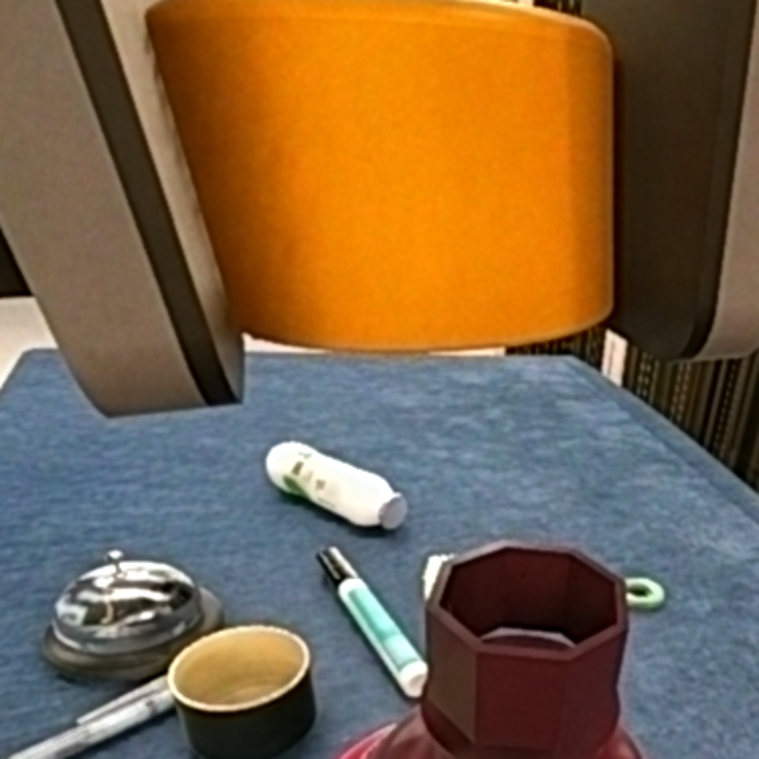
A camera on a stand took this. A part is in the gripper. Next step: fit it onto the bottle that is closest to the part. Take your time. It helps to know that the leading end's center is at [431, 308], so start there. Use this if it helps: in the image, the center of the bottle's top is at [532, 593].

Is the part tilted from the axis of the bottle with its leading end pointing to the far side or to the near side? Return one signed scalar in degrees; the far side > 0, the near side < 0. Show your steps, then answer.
If it were straight, the part would be seen about 78° from end-on
It's seen about 79° from end-on
Its top leans 79 - 78 = 1° to the far side, so its leading end points to the near side
So: -1
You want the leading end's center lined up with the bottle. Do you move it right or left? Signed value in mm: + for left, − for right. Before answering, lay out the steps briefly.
Leading end at [431, 308], bottle at [532, 593]
Gap along the axis ≈ 31.6 mm
Pushed straight on, it lands at [435, 610]
Its miss has a component of 95.6 px left
Scale that way ≈ 8.81 px/mm
Offset = 95.6 / 8.81 = 10.9 mm
So: -10.9
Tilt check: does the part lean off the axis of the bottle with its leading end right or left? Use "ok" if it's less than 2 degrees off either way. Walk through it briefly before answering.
Leading end at [431, 308]
10 mm back along its center line: [411, 164]
If it were straight, that would be at [429, 166]
The difference has a component of 18.1 px left
At about 14.05 px/mm, that's 18.1 / 14.05 = 1.3 mm
Its top leans asin(1.3 / 10) = 7° that way, so its leading end points right
So: right
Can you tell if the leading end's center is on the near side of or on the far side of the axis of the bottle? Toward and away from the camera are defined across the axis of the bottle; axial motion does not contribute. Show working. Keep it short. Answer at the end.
Leading end at [431, 308], bottle at [532, 593]
Gap along the axis ≈ 31.6 mm
Pushed straight on, it lands at [435, 610]
Its miss has a component of 21.0 px to the near side
Scale that way ≈ 5.08 px/mm
Offset = 21.0 / 5.08 = 4.1 mm
So: near side
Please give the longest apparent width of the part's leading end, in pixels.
382 px
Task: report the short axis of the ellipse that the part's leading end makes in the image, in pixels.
77 px
